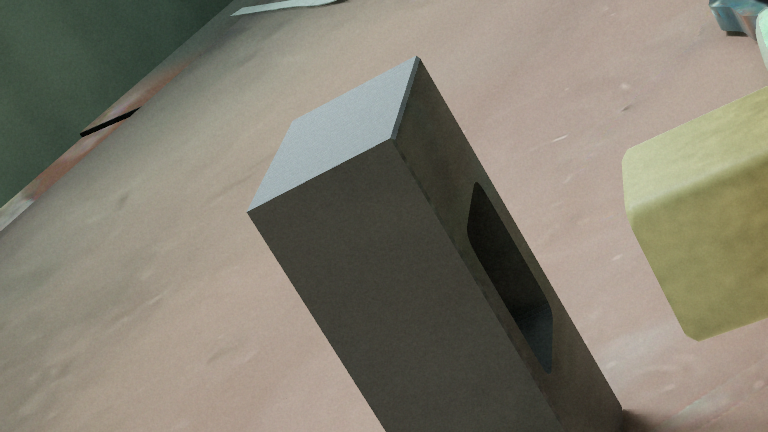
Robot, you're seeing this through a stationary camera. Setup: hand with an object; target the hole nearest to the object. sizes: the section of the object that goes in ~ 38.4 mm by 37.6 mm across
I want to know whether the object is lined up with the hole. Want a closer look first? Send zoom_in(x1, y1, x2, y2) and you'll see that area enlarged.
zoom_in(348, 12, 768, 432)
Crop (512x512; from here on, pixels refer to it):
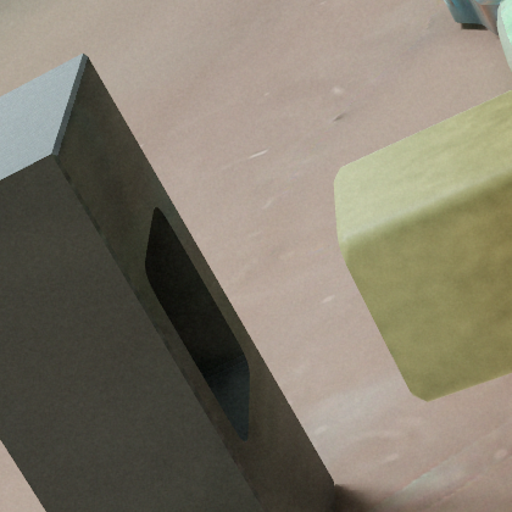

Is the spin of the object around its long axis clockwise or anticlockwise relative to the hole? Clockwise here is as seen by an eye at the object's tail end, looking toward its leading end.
Anticlockwise

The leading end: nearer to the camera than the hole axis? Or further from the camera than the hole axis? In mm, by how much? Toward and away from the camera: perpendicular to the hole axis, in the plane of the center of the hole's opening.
Further, 12 mm

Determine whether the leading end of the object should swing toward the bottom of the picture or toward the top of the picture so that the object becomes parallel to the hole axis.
Down

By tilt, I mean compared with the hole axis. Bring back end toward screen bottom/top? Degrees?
Toward screen top, 3°

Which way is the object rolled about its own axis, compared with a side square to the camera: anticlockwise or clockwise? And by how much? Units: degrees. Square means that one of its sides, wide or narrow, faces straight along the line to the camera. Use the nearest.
Anticlockwise, 26°

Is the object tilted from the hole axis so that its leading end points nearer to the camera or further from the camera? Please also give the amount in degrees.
Further, 1°

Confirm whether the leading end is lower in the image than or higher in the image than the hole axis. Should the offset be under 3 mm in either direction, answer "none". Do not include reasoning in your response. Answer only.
Lower

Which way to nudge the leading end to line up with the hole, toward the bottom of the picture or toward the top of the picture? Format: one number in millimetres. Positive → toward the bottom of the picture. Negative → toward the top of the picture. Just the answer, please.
-8
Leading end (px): (371, 287)
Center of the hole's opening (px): (199, 321)
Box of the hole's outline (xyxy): [142, 198, 250, 452]
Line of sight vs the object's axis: 82°
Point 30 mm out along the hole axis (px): (345, 252)
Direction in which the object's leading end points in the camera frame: [-0.88, 0.38, 0.29]
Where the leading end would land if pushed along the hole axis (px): (230, 353)
